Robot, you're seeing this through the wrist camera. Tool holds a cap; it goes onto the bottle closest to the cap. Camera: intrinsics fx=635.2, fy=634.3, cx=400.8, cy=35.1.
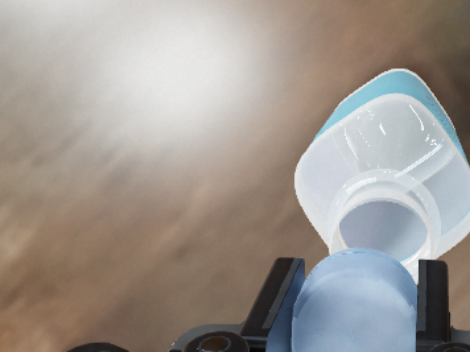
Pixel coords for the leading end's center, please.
(360, 308)

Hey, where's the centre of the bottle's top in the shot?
(381, 248)

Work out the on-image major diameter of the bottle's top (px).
105

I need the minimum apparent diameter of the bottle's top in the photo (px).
101

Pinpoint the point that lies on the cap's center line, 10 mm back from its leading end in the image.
(356, 326)

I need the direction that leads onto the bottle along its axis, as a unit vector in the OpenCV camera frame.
[0.01, -0.05, 1.00]

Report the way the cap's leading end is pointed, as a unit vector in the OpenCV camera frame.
[0.03, 0.02, 1.00]

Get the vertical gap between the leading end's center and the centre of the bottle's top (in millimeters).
4.1

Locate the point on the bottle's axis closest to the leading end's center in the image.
(380, 254)

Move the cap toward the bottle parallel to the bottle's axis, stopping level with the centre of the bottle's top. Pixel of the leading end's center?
(361, 301)

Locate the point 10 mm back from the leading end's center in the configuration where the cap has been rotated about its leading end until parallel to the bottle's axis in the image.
(357, 329)

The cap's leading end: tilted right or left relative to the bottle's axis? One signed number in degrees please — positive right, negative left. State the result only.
1.5

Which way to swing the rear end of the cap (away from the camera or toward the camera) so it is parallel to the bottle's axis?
away

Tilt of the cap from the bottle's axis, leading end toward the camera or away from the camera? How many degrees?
4.0° away

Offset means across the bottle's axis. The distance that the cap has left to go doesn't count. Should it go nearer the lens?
Yes

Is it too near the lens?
No

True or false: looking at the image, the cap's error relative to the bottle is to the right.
False

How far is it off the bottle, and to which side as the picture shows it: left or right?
3.2 mm to the left

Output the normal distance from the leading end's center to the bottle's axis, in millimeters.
14.7
